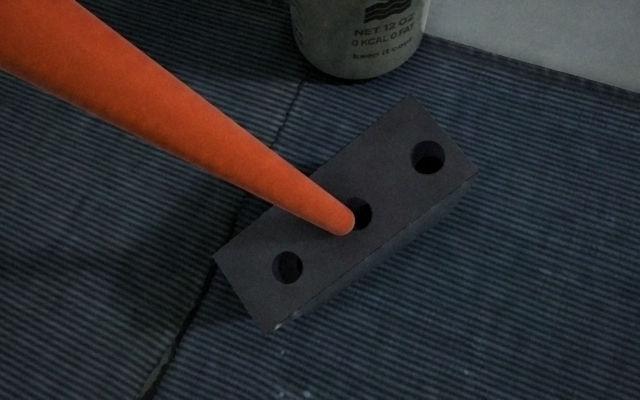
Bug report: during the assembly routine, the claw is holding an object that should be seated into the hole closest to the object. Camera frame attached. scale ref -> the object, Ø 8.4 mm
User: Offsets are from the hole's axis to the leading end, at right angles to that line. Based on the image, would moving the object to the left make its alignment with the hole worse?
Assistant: Yes

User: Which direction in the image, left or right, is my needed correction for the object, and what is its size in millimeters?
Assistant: Right, 3.4 mm

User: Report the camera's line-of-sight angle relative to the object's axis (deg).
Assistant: 18

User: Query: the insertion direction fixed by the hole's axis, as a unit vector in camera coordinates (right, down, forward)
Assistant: [0.26, 0.09, 0.96]

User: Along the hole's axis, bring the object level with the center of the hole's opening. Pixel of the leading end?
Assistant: (343, 221)

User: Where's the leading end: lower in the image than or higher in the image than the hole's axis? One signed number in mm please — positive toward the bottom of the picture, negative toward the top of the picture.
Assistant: 2.2

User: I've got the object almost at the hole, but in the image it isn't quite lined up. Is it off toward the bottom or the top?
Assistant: bottom

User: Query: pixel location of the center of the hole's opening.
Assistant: (355, 214)

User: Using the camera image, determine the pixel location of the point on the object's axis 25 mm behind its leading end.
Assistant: (312, 203)

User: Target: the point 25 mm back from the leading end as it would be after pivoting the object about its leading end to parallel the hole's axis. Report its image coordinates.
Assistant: (318, 217)

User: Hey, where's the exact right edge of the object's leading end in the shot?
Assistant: (355, 221)

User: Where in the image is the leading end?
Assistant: (341, 221)

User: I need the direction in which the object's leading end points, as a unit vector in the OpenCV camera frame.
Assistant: [0.31, 0.21, 0.93]

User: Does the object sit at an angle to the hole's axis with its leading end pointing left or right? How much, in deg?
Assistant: 3° right

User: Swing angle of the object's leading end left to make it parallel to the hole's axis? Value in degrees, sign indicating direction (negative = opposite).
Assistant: 3

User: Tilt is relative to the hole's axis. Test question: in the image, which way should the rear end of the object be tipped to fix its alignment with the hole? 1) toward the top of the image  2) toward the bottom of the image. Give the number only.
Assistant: 2

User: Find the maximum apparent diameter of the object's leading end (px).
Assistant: 29

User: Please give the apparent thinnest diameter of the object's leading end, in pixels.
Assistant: 28

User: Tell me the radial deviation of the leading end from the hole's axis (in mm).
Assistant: 4.1
